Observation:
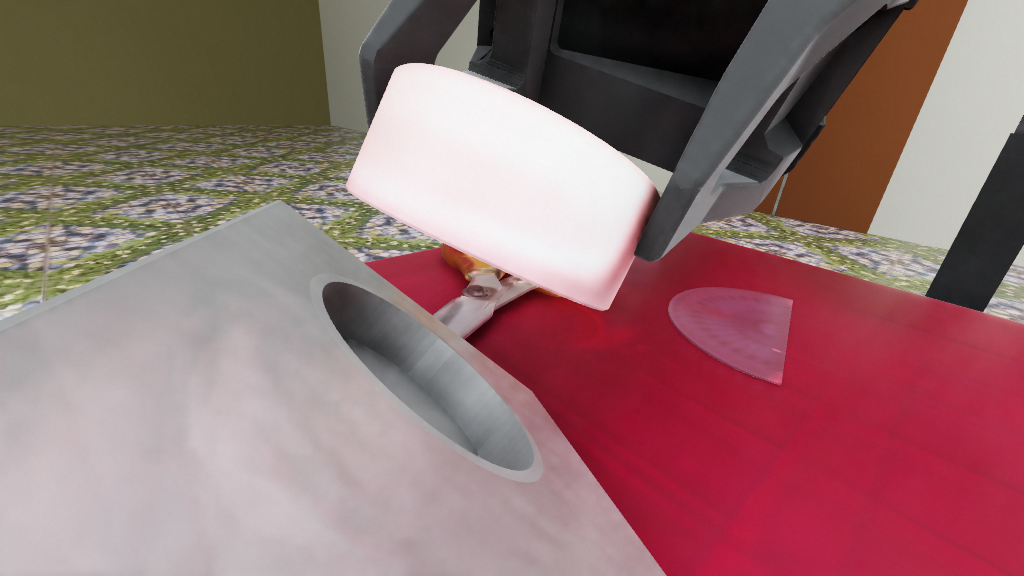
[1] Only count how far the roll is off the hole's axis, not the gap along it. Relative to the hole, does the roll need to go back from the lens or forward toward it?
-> Back from the lens, 6 mm.
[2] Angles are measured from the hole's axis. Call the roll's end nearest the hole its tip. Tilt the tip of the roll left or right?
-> Left
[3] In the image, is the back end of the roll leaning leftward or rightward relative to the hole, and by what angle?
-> Leftward, 16.2°
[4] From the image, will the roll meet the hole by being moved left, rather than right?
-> No
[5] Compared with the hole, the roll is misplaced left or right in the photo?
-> Left
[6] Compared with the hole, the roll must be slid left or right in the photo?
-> Right
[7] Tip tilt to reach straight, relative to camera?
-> 5.4° toward the camera.
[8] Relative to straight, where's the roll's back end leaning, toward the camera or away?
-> It's leaning toward the camera.
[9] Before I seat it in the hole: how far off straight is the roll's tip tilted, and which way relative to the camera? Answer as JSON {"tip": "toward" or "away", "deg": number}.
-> {"tip": "away", "deg": 5.4}
